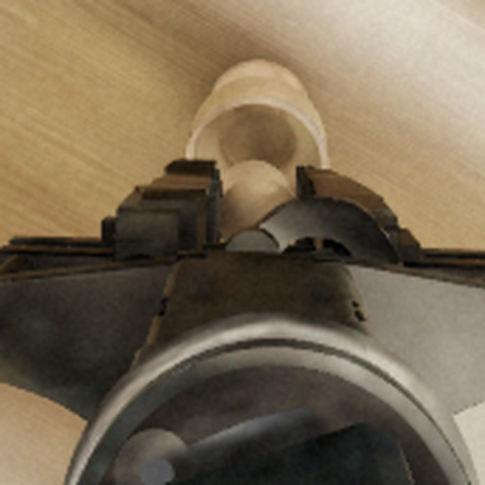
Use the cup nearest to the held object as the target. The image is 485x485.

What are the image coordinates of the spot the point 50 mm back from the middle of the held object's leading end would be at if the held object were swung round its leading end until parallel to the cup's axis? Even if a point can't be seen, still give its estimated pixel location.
(248, 297)
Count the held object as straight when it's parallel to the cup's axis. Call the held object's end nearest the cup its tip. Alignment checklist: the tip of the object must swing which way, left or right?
right
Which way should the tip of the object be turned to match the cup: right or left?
Right
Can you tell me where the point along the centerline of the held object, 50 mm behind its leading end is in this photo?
(257, 217)
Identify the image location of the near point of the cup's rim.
(259, 103)
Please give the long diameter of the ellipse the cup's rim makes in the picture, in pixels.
128 px
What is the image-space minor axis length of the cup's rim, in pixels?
120 px
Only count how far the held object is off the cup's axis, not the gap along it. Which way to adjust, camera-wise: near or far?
Near.
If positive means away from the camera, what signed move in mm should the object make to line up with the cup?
-8.8 mm
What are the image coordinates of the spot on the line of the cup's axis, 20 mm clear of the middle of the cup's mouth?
(255, 193)
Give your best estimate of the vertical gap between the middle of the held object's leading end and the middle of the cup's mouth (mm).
7.0 mm
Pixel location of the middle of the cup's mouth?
(256, 165)
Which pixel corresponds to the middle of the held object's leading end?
(253, 200)
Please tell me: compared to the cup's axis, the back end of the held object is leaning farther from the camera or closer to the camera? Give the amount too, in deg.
Closer, 23°
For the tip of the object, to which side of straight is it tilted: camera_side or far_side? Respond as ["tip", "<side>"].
["tip", "far_side"]
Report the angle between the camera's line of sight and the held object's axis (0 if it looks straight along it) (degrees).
5°
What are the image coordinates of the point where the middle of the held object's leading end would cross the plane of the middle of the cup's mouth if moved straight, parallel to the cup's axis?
(253, 190)
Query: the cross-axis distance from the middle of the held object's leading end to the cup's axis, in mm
8.9 mm
